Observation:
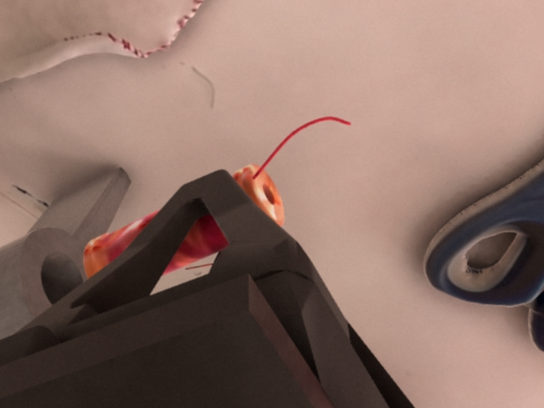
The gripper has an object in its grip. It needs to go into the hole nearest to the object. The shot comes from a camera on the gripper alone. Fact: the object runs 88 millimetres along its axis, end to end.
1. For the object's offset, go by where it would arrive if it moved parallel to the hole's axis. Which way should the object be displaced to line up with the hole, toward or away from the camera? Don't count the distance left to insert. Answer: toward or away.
away
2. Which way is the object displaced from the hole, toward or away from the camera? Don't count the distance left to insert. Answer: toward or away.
toward
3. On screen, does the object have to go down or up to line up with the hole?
Up
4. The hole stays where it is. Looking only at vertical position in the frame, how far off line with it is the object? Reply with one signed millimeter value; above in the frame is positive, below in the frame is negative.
-0.8 mm
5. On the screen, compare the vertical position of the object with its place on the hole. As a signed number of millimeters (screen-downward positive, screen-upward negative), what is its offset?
+0.8 mm
